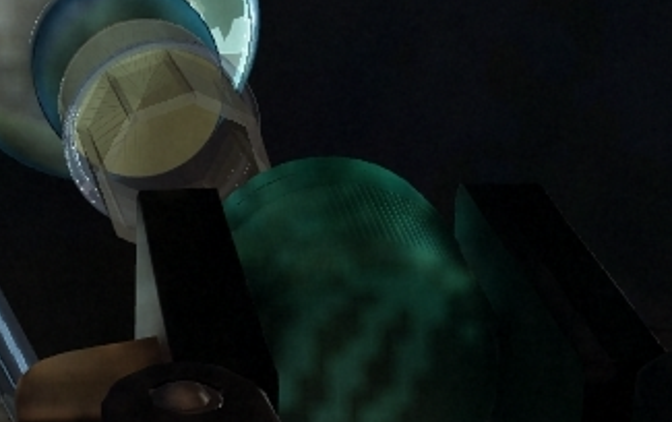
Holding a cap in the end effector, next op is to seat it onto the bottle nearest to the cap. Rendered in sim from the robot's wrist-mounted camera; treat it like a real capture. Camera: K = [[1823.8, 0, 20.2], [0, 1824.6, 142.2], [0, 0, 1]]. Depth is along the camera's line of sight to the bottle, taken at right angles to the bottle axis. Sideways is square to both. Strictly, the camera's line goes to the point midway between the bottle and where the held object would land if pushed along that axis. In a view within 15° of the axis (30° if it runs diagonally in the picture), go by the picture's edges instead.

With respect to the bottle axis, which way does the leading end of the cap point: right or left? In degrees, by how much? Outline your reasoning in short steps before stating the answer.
Leading end at [319, 275]
20 mm back along its center line: [360, 374]
If it were straight, that would be at [379, 365]
The difference has a component of 20.7 px left
At about 11.62 px/mm, that's 20.7 / 11.62 = 1.8 mm
Its back end leans asin(1.8 / 20) = 5° that way, so its leading end points right
So: right, 5°

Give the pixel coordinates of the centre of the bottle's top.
[185, 177]

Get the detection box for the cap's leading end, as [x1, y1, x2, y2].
[191, 155, 447, 389]

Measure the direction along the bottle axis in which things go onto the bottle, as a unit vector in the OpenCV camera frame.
[-0.11, -0.32, 0.94]

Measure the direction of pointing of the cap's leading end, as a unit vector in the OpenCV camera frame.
[-0.03, -0.36, 0.93]

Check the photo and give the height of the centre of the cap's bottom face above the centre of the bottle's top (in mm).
34.9 mm

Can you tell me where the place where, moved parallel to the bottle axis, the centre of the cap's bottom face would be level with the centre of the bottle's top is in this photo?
[240, 156]
